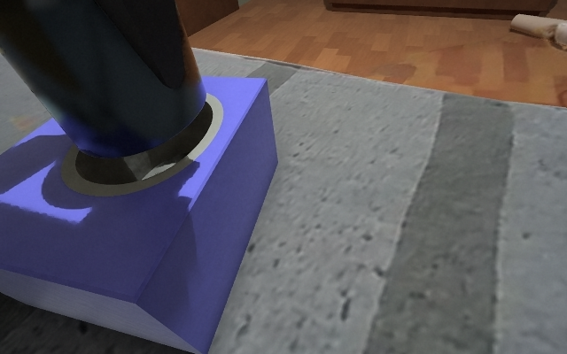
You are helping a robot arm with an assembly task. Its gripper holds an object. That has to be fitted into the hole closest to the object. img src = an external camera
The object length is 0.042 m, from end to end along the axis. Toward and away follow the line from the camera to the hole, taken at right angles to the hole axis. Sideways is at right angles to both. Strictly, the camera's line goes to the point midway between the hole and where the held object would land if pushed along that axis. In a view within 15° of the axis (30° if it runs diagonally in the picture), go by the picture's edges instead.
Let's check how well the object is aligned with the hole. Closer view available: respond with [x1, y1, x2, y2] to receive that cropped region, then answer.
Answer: [0, 0, 330, 330]
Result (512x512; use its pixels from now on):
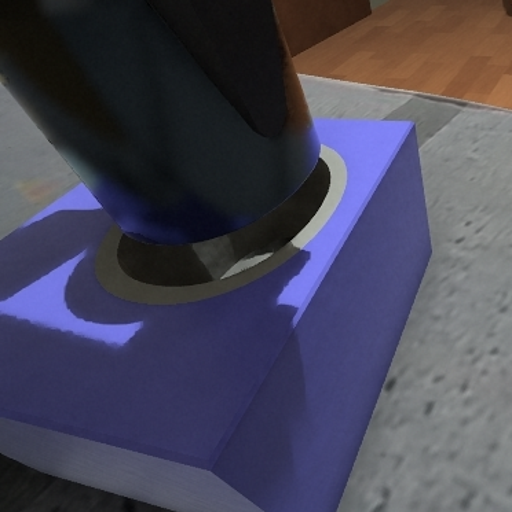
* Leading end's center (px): (227, 174)
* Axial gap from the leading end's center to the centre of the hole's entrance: 5.8 mm
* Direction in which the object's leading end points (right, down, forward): [0.10, 0.69, 0.72]

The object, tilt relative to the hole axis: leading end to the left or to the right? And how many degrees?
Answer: Right, 1°

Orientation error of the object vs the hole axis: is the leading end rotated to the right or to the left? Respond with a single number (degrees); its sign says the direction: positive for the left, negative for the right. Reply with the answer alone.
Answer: -1
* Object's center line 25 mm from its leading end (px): (140, 11)
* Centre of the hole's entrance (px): (231, 204)
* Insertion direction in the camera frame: [0.08, 0.69, 0.72]
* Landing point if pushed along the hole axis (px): (241, 201)
